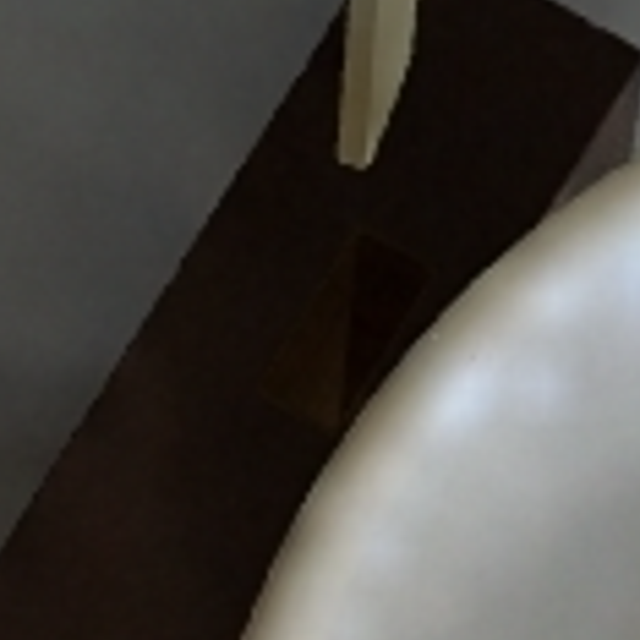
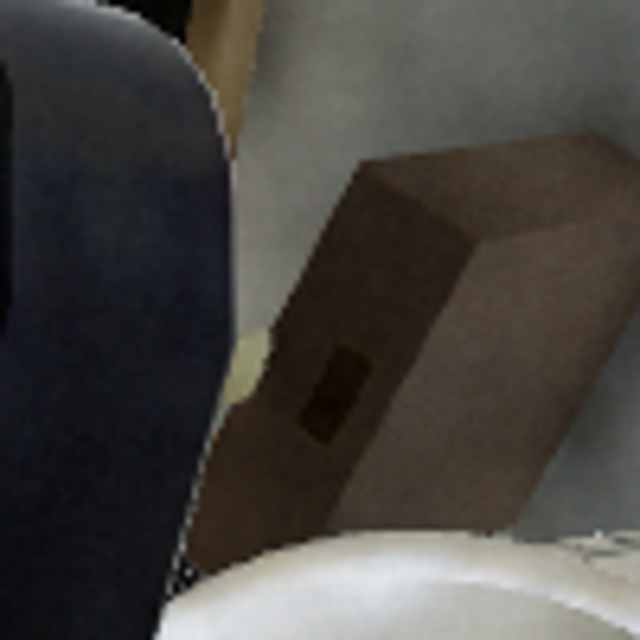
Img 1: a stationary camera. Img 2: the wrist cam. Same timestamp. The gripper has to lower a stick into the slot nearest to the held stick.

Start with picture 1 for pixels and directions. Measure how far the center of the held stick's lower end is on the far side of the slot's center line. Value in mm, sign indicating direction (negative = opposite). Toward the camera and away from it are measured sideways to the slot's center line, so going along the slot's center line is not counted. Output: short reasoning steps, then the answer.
Picture 1: leading end at (373, 115), slot at (347, 329)
Picture 2: leading end at (258, 360), slot at (334, 394)
Let g be the gap along the axis, d the offset away from picture 1's camera, and s the offset to the right in picture 1
s ≈ 0.3 mm
In picture 1 it looks 10.2 mm out along the axis: 0.32 g + 0.95 d = 10.2
In picture 2 it looks 5.6 mm out along the axis: 0.46 g - 0.33 d - 0.82 s = 5.6
Solving: g = 16.4 mm, d = 5.2 mm
Final answer: 5.2

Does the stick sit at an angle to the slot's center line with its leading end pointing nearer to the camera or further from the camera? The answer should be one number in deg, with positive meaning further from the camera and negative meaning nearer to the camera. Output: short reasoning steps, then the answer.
If it were straight, the stick would be seen about 20° from end-on
It's seen about 20° from end-on
Its rear end leans 20 - 20 = 0°
Final answer: 0

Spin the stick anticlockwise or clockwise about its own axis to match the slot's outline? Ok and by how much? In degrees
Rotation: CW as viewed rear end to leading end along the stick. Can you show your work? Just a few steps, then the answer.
Across its leading end, its midline runs from (359, 110) to (387, 120)
Matched to the slot, that would run from (360, 108) to (386, 122)
So it's rolled about 10° anticlockwise
Final answer: 10° clockwise

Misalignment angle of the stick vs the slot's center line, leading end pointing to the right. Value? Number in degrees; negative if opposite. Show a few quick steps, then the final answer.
Leading end at (373, 115)
10 mm back along its center line: (379, 42)
If it were straight, that would be at (380, 43)
The difference has a component of 0.6 px to the left
At about 21.59 px/mm, that's 0.6 / 21.59 = 0.0 mm
Its rear end leans asin(0.0 / 10) = 0° that way
Final answer: 0

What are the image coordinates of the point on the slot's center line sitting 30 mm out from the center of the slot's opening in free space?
(366, 123)

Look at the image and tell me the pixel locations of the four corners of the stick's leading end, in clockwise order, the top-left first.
(383, 50), (411, 60), (363, 180), (335, 170)

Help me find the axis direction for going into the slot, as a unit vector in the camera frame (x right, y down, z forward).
[0.04, 0.35, 0.93]

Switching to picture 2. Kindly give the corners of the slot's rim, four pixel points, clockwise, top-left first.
(339, 339), (375, 364), (329, 449), (294, 424)

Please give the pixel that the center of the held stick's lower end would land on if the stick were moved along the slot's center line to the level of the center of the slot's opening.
(341, 340)

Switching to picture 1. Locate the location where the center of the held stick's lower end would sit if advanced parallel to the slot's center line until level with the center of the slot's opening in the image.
(362, 229)
